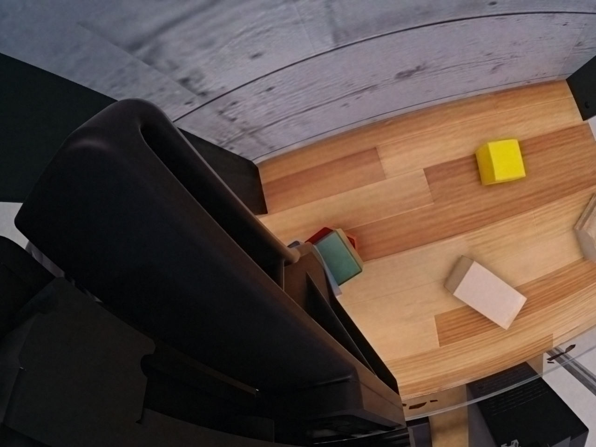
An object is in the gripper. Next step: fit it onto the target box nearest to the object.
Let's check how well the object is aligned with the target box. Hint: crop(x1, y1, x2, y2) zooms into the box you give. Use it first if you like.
crop(240, 220, 410, 390)
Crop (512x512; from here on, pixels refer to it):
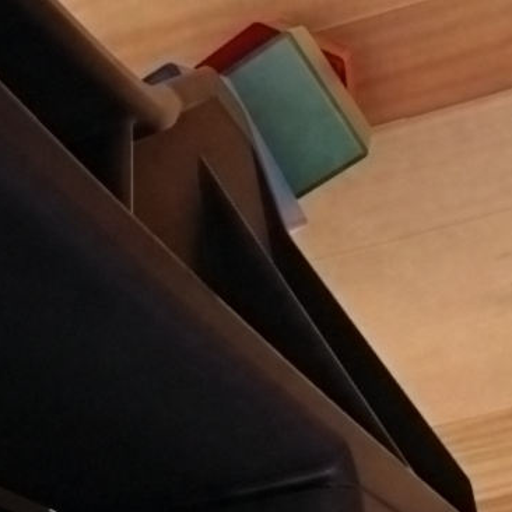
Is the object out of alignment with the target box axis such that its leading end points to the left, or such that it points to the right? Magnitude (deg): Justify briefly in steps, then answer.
Leading end at (202, 187)
10 mm back along its center line: (182, 189)
If it were straight, that would be at (189, 199)
The difference has a component of 7.4 px to the left
At about 5.76 px/mm, that's 7.4 / 5.76 = 1.3 mm
Its rear end leans asin(1.3 / 10) = 7° that way, so its leading end points to the right
So: Right, 7°
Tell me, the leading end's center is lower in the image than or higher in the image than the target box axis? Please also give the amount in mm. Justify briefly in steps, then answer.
Leading end at (202, 187), target box at (265, 133)
Gap along the axis ≈ 12.5 mm
Pushed straight on, it lands at (216, 173)
Its miss has a component of 42.2 px toward the bottom of the picture
Scale that way ≈ 5.11 px/mm
Offset = 42.2 / 5.11 = 8.3 mm
So: Lower, 8.3 mm
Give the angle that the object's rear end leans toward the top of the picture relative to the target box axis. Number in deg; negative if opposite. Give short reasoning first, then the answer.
Leading end at (202, 187)
10 mm back along its center line: (182, 189)
If it were straight, that would be at (189, 199)
The difference has a component of 9.5 px toward the top of the picture
At about 5.73 px/mm, that's 9.5 / 5.73 = 1.7 mm
Its rear end leans asin(1.7 / 10) = 10° that way, so its leading end points toward the bottom of the picture
So: 10
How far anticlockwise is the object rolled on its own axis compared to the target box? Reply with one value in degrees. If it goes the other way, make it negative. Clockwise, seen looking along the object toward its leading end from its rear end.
-1
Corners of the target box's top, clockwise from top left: (162, 110), (287, 27), (371, 155), (243, 234)
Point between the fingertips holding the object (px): (125, 126)
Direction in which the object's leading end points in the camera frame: [0.37, 0.15, 0.92]
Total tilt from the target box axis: 12°
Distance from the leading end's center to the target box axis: 12.5 mm
